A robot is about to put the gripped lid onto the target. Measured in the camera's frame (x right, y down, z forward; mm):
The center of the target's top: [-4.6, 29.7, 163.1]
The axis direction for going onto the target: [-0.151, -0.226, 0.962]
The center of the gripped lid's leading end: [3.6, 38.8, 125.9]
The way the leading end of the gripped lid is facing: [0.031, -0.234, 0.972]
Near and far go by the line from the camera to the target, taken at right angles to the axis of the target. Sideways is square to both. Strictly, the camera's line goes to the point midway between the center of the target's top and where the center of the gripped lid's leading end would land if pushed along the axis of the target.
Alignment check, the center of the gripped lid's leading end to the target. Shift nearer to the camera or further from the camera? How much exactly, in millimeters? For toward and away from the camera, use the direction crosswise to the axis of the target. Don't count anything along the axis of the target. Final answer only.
Nearer, 1 mm

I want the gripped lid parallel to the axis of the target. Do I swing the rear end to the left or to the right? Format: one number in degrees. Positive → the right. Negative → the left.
10

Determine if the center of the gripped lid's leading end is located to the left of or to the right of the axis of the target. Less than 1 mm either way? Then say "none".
Right
